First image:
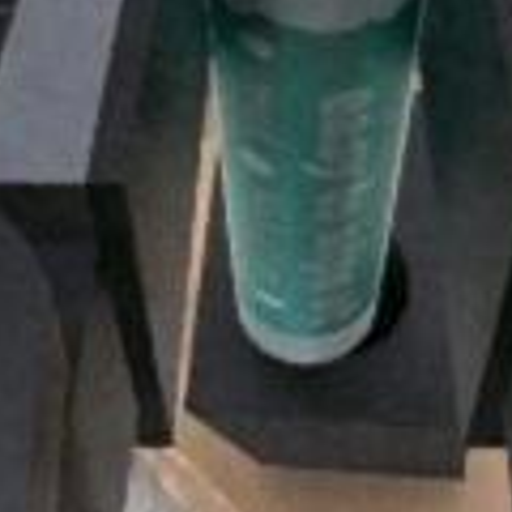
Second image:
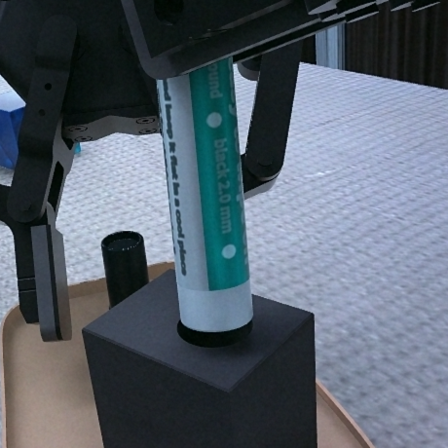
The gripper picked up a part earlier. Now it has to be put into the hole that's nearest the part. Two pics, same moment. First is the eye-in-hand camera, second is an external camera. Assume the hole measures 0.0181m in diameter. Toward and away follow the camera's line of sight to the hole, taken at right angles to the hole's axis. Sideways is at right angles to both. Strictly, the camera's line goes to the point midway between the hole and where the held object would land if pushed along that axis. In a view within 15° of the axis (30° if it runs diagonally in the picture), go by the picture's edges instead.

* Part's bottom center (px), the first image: (306, 299)
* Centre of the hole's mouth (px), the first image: (338, 286)
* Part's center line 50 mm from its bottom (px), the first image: (313, 68)
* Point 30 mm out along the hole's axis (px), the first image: (303, 200)
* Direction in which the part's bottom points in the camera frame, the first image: [0.00, 0.41, 0.91]
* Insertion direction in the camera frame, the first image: [0.15, 0.31, 0.94]
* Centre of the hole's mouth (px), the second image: (214, 325)
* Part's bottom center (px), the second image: (216, 318)
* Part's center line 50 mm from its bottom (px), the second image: (196, 101)
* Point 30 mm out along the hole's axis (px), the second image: (203, 212)
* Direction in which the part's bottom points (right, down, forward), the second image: [0.12, 0.96, 0.26]
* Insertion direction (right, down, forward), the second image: [0.14, 0.89, 0.43]
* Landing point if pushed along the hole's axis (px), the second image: (218, 335)
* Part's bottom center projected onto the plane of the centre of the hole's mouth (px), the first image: (312, 310)

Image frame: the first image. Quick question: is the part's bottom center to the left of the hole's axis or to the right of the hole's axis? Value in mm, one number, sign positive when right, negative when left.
-4

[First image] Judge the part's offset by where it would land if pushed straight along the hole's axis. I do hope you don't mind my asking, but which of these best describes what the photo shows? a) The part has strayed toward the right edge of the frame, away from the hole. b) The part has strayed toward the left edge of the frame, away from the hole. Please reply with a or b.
b

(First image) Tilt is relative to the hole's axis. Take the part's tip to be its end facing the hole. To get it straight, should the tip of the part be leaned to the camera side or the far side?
Lean it 2° to the far side.

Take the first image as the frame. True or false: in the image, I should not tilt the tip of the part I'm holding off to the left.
True

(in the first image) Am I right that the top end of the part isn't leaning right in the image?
No

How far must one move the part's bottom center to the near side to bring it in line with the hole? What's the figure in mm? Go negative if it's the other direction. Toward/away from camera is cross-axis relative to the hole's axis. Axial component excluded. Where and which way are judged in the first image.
-1
